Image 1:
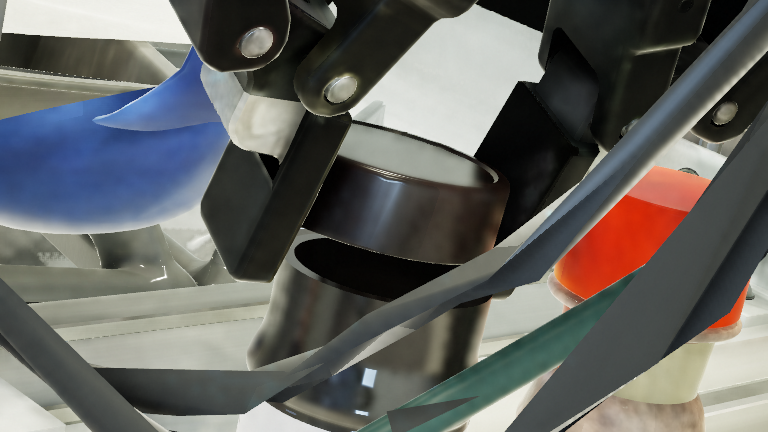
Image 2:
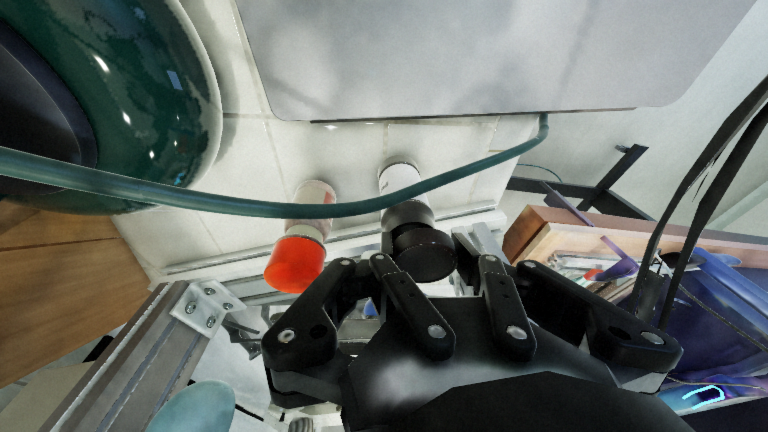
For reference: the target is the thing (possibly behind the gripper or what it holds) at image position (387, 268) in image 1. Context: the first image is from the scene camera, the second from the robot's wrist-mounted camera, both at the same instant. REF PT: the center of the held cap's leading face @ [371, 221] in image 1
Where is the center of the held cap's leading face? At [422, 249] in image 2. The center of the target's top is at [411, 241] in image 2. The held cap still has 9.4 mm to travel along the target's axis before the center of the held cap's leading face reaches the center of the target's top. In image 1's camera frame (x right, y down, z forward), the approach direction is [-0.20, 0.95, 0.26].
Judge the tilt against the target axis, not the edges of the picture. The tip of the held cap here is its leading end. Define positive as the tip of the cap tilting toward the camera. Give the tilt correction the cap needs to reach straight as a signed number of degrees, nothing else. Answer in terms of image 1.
-2
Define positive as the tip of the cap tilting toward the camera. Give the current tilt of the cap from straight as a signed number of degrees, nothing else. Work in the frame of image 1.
2
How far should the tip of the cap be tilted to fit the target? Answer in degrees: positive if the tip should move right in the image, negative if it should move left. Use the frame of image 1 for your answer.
+4°
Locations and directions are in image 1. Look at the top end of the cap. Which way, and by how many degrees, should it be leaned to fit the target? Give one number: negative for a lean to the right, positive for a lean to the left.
+4°
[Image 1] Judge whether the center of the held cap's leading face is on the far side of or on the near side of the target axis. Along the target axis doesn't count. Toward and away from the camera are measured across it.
Near side
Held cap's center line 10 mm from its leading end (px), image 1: [385, 169]
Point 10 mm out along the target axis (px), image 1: [398, 217]
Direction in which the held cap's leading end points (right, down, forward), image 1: [-0.26, 0.94, 0.22]
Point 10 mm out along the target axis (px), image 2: [413, 251]
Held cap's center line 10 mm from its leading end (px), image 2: [423, 261]
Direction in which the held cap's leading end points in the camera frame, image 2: [0.02, -0.65, 0.76]
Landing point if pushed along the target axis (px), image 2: [419, 240]
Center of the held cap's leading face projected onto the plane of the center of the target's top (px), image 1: [361, 270]
